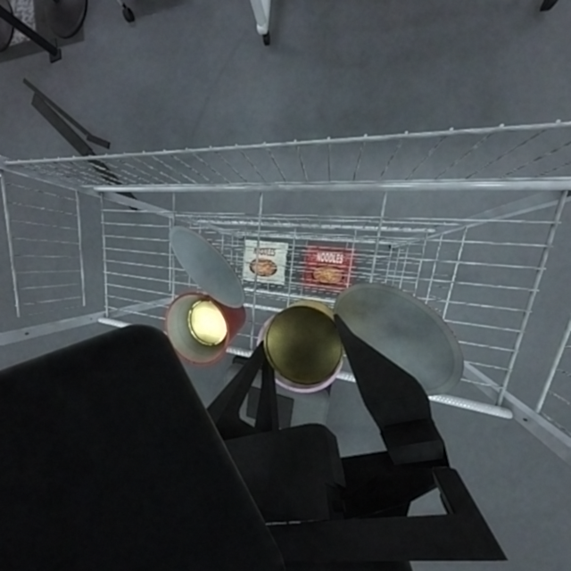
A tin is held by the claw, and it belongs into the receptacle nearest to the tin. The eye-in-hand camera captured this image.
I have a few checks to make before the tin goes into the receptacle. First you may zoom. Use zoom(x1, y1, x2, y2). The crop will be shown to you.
zoom(200, 150, 450, 400)
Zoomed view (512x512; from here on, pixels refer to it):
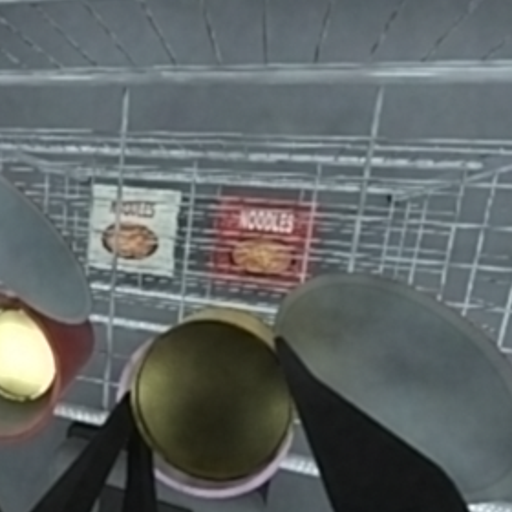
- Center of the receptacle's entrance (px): (200, 412)
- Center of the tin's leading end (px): (222, 370)
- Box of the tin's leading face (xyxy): [161, 306, 289, 433]
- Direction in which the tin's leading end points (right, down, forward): [0.25, -0.05, 0.97]
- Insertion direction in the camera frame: [0.24, -0.12, 0.96]
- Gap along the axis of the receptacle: 10.5 mm
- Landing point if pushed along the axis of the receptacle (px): (224, 362)
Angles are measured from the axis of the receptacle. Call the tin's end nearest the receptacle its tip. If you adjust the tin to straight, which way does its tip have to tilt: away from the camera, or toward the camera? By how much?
Toward the camera, 4 degrees
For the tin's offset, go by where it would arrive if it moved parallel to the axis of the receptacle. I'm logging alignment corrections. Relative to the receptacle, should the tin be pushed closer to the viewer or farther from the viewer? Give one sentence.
It should be pushed farther from the viewer.
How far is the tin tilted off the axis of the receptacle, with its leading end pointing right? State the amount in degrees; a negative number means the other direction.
+2
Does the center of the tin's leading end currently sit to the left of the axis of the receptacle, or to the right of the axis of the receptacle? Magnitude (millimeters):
3.2 mm right
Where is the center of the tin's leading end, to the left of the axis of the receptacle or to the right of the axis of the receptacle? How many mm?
3.2 mm right
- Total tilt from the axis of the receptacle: 4 deg
